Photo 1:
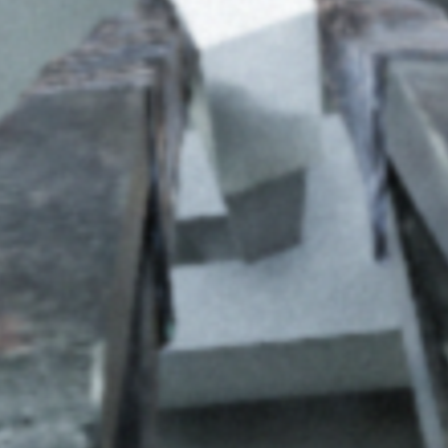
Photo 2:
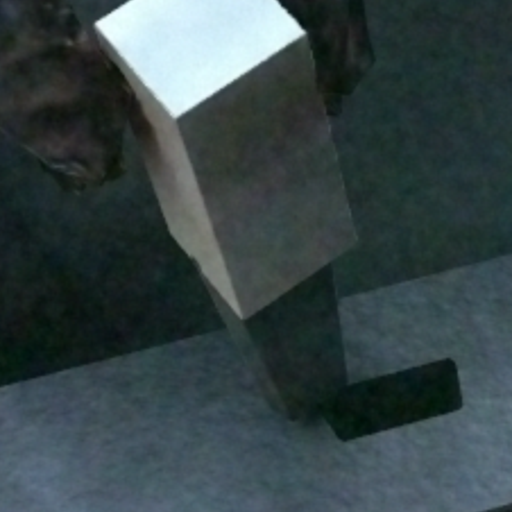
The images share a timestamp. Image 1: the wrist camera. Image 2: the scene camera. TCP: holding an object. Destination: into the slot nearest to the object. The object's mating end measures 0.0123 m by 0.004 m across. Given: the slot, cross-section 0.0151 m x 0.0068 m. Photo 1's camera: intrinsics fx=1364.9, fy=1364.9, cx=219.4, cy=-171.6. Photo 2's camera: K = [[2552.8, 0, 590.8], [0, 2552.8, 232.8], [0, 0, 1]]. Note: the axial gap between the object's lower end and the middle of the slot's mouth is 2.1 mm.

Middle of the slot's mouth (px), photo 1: [215, 238]
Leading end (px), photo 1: [269, 243]
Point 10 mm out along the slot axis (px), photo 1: [200, 219]
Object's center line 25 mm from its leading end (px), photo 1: [259, 162]
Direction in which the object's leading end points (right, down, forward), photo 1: [0.08, 0.64, 0.77]
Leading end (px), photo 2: [311, 393]
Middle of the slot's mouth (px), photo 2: [392, 400]
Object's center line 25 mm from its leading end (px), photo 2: [275, 275]
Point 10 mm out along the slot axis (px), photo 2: [390, 341]
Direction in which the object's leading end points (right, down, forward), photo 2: [0.04, 0.50, 0.87]
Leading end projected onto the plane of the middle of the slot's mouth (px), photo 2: [312, 405]
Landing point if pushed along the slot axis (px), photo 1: [271, 246]
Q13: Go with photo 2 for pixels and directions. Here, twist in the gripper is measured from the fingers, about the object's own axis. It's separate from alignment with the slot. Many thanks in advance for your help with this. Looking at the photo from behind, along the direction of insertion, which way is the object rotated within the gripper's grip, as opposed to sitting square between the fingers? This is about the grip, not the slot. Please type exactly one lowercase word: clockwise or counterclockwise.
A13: counterclockwise
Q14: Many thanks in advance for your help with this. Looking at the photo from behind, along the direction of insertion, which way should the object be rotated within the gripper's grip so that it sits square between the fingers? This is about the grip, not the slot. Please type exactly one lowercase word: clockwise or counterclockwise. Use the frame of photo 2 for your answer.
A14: clockwise
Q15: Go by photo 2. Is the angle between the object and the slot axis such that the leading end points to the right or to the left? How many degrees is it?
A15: Right, 5 degrees
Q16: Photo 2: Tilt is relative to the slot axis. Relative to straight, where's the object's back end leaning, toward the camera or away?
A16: It's leaning toward the camera.
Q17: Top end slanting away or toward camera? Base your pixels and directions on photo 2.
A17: toward
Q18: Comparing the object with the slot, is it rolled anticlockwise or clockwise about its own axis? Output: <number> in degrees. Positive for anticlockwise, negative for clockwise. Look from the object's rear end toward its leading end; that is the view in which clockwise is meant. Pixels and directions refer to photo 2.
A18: +18
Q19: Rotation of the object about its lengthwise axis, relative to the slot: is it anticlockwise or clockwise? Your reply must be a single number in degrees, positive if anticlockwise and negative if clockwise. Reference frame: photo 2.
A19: +18
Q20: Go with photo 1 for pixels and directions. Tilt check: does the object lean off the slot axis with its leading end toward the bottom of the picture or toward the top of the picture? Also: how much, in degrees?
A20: Down, 8 degrees
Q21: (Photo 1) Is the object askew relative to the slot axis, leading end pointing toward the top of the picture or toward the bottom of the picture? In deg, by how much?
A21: Down, 8 degrees
